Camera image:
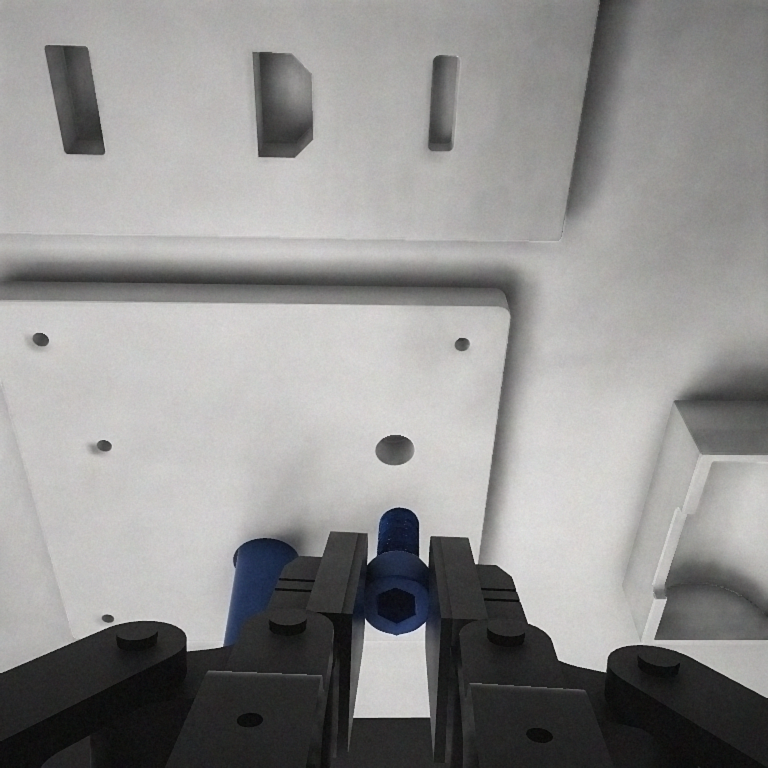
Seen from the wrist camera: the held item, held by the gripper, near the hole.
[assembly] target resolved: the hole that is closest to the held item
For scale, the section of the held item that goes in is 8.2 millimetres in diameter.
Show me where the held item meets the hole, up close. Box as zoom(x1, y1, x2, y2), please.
zoom(220, 370, 600, 750)
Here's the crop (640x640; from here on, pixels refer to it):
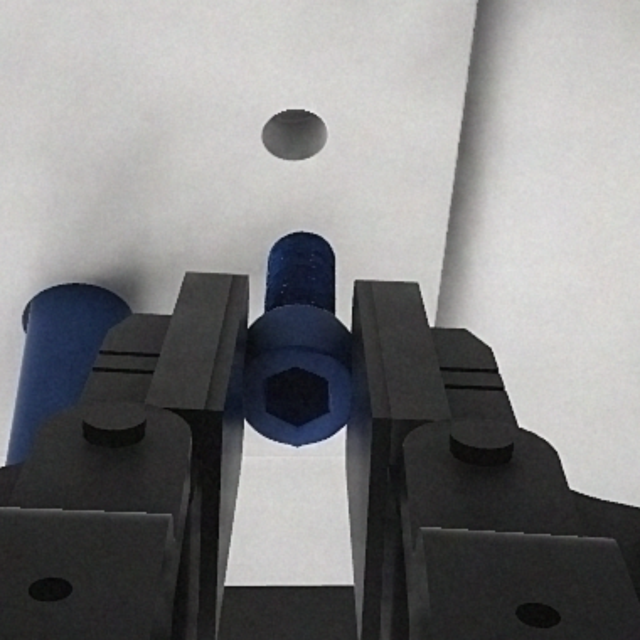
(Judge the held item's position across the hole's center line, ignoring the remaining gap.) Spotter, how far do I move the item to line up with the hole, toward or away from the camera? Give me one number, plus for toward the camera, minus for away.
-2.5 mm
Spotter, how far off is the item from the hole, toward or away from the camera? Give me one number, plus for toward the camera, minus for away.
+2.5 mm
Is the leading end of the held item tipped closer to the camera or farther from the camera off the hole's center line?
Farther
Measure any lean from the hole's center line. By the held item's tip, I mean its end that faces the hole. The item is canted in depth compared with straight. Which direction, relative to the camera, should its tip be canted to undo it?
Toward the camera
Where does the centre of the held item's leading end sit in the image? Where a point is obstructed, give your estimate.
(301, 258)
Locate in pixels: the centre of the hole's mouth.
(295, 135)
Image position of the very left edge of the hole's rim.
(262, 137)
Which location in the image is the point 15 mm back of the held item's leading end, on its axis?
(299, 326)
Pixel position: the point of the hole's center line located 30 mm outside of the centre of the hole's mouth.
(303, 291)
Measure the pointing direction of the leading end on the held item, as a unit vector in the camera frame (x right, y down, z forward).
[0.04, -0.36, 0.93]
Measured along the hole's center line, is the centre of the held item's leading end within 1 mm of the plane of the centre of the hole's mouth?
No
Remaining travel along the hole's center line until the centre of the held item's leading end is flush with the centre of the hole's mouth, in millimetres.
26.7 mm
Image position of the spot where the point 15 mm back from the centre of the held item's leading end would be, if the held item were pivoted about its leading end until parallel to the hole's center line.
(306, 351)
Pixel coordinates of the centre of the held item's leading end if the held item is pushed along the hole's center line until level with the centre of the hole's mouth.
(294, 122)
